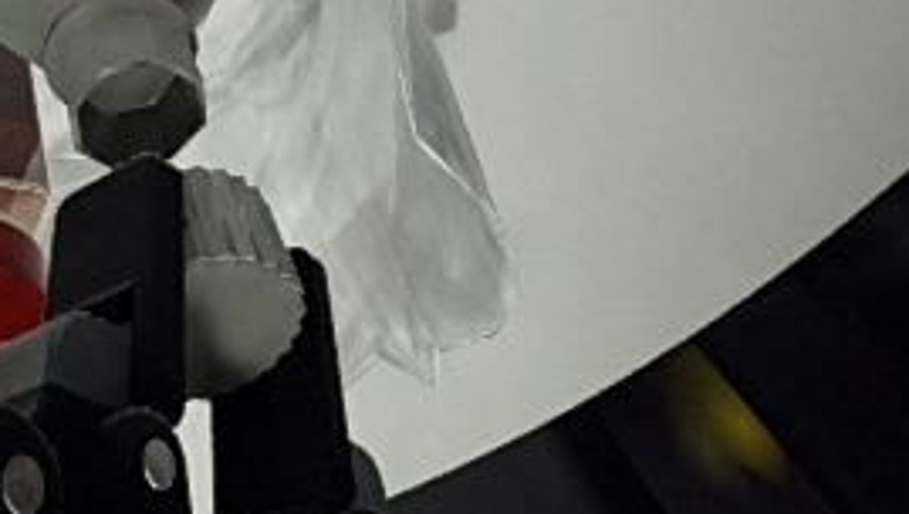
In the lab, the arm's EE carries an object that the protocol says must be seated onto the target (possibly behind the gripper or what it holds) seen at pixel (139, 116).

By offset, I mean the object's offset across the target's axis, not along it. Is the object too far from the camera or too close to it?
Too far from the camera, by 5 mm.
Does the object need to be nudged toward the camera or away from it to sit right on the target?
Toward it
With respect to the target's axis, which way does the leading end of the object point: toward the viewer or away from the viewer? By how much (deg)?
2 degrees away
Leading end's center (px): [176, 242]
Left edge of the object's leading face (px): [79, 273]
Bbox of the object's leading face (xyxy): [76, 165, 271, 311]
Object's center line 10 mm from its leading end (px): [190, 289]
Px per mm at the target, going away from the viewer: 4.0
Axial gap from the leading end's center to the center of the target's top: 27 mm
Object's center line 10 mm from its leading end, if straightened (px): [190, 290]
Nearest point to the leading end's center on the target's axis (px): [171, 221]
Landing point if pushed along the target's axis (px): [144, 136]
